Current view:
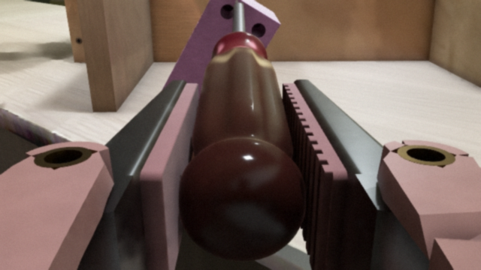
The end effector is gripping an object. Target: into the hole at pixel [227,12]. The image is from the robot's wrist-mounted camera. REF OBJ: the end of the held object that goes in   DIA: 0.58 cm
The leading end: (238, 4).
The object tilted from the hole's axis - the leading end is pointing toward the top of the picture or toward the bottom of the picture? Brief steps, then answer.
Leading end at (238, 4)
50 mm back along its center line: (238, 24)
If it were straight, that would be at (239, 17)
The difference has a component of 7.5 px toward the bottom of the picture
At about 2.18 px/mm, that's 7.5 / 2.18 = 3.4 mm
Its tail end leans asin(3.4 / 50) = 4° that way, so its leading end points toward the top of the picture
=> Up
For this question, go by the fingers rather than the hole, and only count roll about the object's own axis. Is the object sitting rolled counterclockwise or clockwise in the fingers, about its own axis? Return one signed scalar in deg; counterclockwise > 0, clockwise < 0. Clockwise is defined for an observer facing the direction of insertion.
-21
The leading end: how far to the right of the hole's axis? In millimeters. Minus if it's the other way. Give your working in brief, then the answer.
Leading end at (238, 4), hole at (227, 12)
Gap along the axis ≈ 14.8 mm
Pushed straight in, it lands at (238, 1)
Its miss has a component of 10.9 px right
Scale that way ≈ 1.63 px/mm
Offset = 10.9 / 1.63 = 6.7 mm
=> 6.7
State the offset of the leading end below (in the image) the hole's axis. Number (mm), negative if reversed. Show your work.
Leading end at (238, 4), hole at (227, 12)
Gap along the axis ≈ 14.8 mm
Pushed straight in, it lands at (238, 1)
Its miss has a component of 10.2 px toward the top of the picture
Scale that way ≈ 1.69 px/mm
Offset = 10.2 / 1.69 = 6.0 mm
=> -6.0
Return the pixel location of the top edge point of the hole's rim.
(227, 4)
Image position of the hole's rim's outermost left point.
(220, 12)
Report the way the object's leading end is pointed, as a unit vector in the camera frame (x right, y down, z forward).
[-0.01, -0.47, 0.88]
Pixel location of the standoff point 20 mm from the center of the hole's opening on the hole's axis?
(226, 16)
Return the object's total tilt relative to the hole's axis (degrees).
4°
